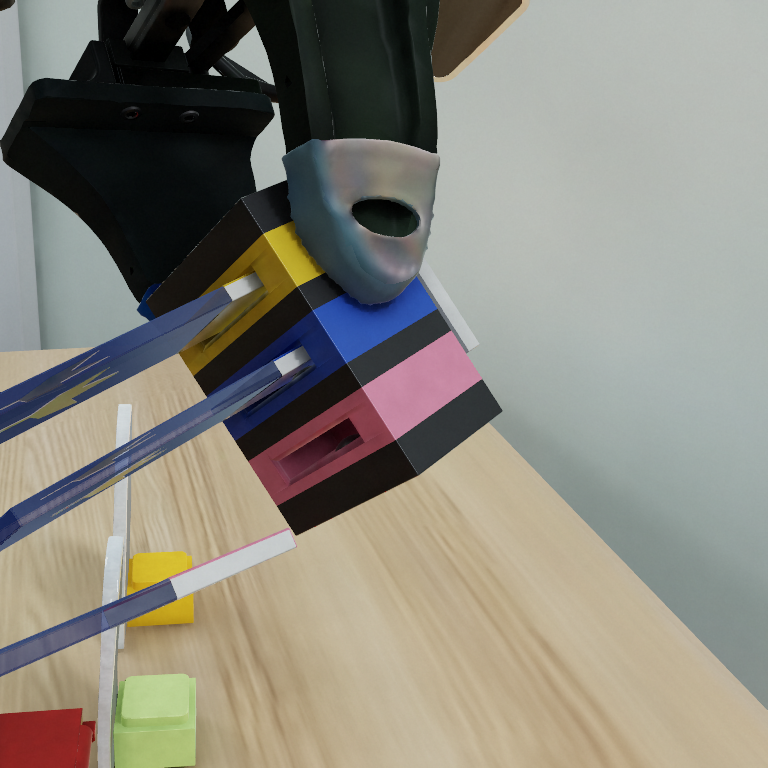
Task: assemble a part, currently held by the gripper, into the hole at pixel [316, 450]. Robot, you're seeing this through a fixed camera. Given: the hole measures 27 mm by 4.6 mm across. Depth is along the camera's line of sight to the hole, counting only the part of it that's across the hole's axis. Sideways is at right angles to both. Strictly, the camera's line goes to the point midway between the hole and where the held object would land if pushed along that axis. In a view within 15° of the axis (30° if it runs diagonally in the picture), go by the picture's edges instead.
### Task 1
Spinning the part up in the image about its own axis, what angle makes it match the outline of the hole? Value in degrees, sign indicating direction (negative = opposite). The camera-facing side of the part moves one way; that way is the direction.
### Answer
0

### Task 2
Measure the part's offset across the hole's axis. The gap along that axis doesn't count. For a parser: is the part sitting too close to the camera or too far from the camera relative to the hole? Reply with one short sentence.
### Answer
It is too close to the camera.

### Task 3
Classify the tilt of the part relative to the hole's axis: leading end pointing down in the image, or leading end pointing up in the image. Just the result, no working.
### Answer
down
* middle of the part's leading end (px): x=254, y=554
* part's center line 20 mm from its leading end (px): x=149, y=600
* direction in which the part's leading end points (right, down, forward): [0.72, -0.24, 0.65]
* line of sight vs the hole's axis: 55°

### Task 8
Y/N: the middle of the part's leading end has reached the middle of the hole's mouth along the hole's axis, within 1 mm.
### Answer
no
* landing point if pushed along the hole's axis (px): x=371, y=470
